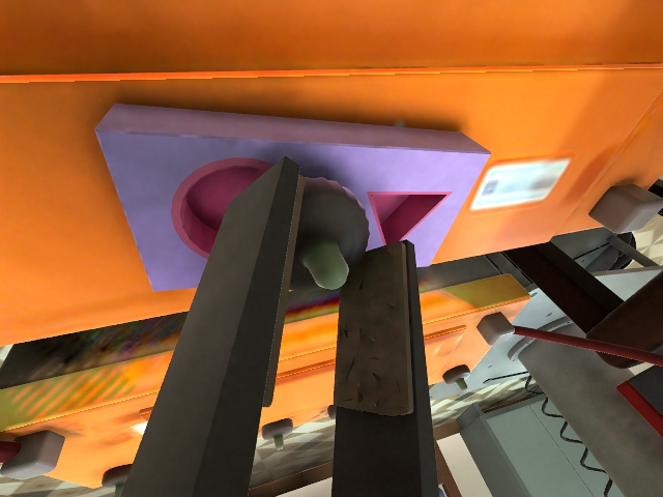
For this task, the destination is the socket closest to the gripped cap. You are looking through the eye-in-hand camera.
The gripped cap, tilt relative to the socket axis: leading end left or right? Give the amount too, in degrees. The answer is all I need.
left, 5 degrees
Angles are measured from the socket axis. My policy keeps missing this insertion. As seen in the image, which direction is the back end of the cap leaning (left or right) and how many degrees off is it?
Right, 5 degrees
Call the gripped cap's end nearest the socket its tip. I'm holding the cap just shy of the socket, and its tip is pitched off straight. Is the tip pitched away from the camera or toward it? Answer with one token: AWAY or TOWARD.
AWAY
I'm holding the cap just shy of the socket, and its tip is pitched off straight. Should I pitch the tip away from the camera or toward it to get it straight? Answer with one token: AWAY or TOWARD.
TOWARD
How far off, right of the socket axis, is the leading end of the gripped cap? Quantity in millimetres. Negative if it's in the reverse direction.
18.4
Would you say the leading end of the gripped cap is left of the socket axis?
no
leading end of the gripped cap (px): [307, 230]
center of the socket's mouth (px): [245, 219]
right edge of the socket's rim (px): [302, 208]
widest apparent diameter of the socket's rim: 123 px
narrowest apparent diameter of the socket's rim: 96 px
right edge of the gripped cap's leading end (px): [359, 216]
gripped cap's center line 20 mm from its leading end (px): [329, 269]
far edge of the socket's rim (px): [257, 259]
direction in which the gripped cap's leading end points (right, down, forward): [-0.35, -0.55, 0.76]
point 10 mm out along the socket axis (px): [247, 239]
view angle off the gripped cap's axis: 35 degrees
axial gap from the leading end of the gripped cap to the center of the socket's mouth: 11.4 mm
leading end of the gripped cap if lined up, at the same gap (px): [247, 242]
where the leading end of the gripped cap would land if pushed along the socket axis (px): [300, 209]
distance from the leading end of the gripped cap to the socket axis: 18.4 mm
